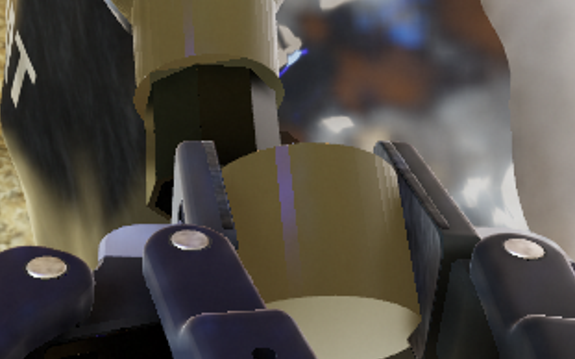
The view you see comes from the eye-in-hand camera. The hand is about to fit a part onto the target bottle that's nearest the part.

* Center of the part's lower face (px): [299, 190]
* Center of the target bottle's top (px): [215, 198]
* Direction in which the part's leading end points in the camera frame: [0.01, -0.83, 0.55]
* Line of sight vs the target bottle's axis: 62.3°
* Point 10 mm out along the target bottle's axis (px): [218, 246]
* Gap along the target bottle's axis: 8 mm
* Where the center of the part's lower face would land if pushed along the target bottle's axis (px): [294, 147]

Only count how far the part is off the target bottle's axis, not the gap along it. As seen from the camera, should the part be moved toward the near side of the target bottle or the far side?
far

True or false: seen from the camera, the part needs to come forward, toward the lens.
False

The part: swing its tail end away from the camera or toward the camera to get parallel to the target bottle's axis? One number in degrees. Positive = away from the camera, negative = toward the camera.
0.6

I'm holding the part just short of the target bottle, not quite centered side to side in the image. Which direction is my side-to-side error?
Rightward.

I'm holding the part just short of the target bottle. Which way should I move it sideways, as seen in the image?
Left.
